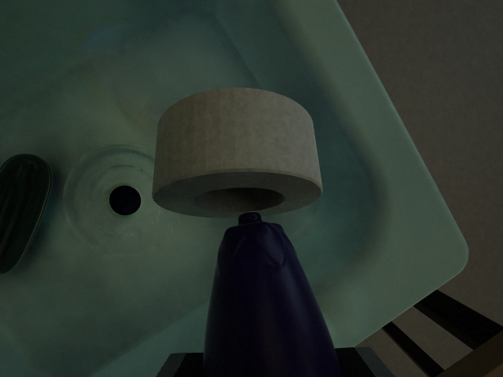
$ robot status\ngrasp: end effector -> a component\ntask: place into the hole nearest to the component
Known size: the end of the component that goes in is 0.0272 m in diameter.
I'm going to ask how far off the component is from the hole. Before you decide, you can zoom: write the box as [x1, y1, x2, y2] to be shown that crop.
[100, 67, 410, 377]
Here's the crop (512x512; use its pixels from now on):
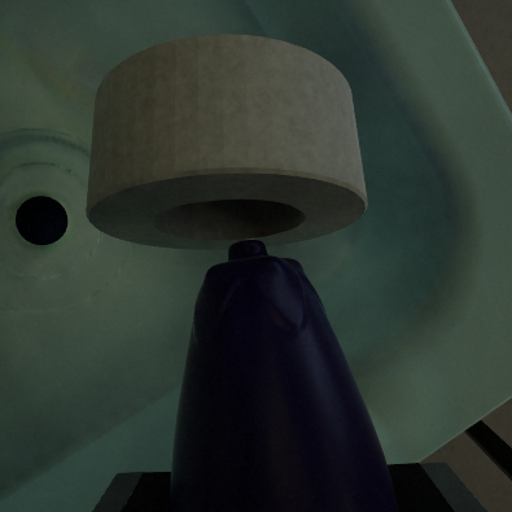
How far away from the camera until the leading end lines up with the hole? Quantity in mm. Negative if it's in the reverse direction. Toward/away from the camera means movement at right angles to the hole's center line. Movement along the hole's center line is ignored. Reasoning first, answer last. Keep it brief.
Leading end at [245, 241], hole at [229, 223]
Gap along the axis ≈ 3.8 mm
Pushed straight in, it lands at [244, 221]
Its miss has a component of 0.7 px towards the camera
Scale that way ≈ 1.35 px/mm
Offset = 0.7 / 1.35 = 0.5 mm
=> 0.5
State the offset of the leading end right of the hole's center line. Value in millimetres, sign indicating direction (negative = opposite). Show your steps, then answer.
Leading end at [245, 241], hole at [229, 223]
Gap along the axis ≈ 3.8 mm
Pushed straight in, it lands at [244, 221]
Its miss has a component of 14.9 px right
Scale that way ≈ 5.12 px/mm
Offset = 14.9 / 5.12 = 2.9 mm
=> 2.9
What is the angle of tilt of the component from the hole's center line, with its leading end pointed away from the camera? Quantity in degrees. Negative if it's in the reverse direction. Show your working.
Leading end at [245, 241]
30 mm back along its center line: [269, 412]
If it were straight, that would be at [253, 415]
The difference has a component of 1.3 px away from the camera
At about 1.13 px/mm, that's 1.3 / 1.13 = 1.2 mm
Its back end leans asin(1.2 / 30) = 2° that way, so its leading end points towards the camera
=> -2
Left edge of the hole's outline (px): [154, 226]
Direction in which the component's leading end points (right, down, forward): [-0.14, -0.95, 0.27]
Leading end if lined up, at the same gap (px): [230, 242]
